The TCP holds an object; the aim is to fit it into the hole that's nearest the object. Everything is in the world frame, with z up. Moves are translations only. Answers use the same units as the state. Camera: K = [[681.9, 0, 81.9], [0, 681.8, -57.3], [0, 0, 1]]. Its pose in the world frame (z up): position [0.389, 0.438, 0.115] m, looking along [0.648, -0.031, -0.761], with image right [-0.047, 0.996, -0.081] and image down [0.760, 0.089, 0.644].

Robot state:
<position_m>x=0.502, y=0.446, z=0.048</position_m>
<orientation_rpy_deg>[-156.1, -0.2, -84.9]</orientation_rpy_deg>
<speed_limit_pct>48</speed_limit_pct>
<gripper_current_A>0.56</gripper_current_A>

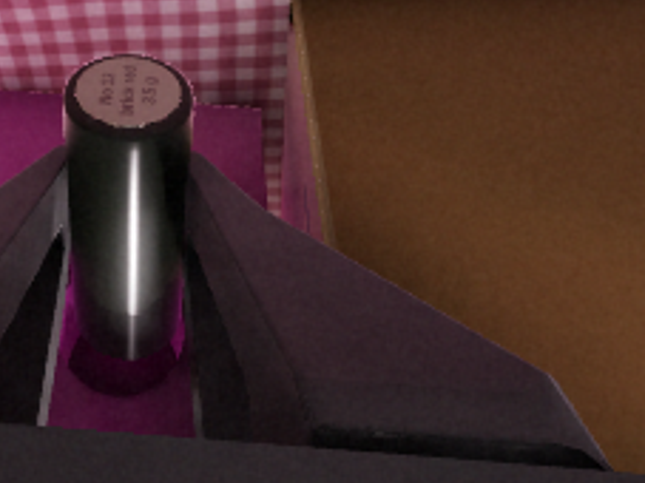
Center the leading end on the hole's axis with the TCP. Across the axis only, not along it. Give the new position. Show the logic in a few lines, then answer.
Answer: Now at x=0.502, y=0.446, z=0.048
Move by x=0.000, y=-0.002, z=0.000
x: 0.502 + 0.000 = 0.502
y: 0.446 - 0.002 = 0.444
z: 0.048 + 0.000 = 0.048
Answer: x=0.502, y=0.444, z=0.048

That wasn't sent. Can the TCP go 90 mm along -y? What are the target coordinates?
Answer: x=0.502, y=0.356, z=0.048
